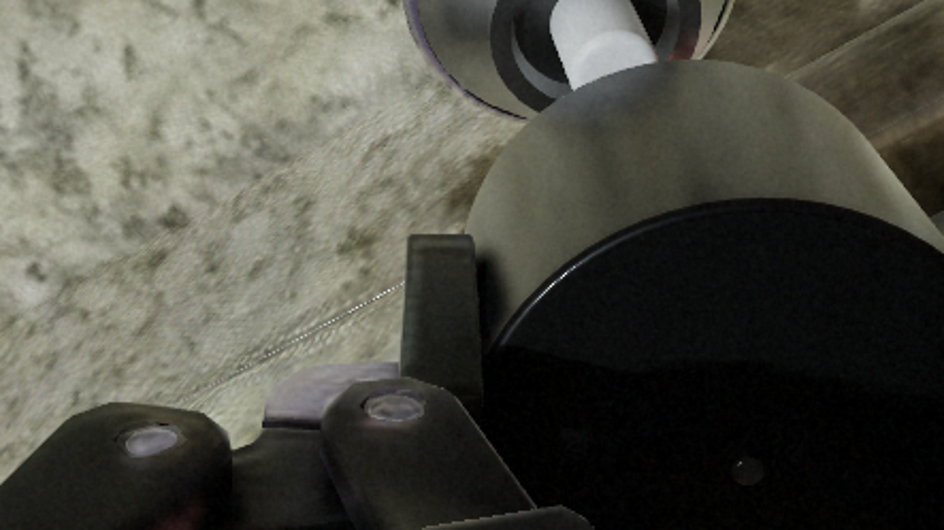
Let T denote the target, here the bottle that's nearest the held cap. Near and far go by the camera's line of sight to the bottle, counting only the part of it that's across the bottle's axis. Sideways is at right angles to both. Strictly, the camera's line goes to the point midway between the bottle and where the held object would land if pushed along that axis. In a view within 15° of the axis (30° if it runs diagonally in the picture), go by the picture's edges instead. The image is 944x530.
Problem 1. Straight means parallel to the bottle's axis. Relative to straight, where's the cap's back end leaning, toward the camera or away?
It's leaning toward the camera.
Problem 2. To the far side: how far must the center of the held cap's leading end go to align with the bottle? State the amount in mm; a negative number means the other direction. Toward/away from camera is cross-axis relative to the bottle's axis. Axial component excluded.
-8.4
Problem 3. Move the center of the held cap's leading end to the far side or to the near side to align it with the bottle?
Near side
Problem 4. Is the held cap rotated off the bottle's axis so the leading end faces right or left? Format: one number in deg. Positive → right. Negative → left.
1
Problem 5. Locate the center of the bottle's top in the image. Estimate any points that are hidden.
(615, 75)
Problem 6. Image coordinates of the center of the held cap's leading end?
(680, 271)
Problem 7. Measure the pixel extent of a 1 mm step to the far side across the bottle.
6.5
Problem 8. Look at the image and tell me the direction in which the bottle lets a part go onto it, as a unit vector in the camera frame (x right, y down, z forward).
[-0.06, -0.52, 0.85]
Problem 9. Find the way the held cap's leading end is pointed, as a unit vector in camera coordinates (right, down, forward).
[0.06, -0.33, 0.94]
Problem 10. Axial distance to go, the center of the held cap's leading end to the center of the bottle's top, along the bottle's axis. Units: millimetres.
33.8 mm
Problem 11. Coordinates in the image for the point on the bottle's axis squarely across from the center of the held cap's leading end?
(675, 210)
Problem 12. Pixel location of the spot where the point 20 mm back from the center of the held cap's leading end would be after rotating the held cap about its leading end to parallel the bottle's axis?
(725, 377)
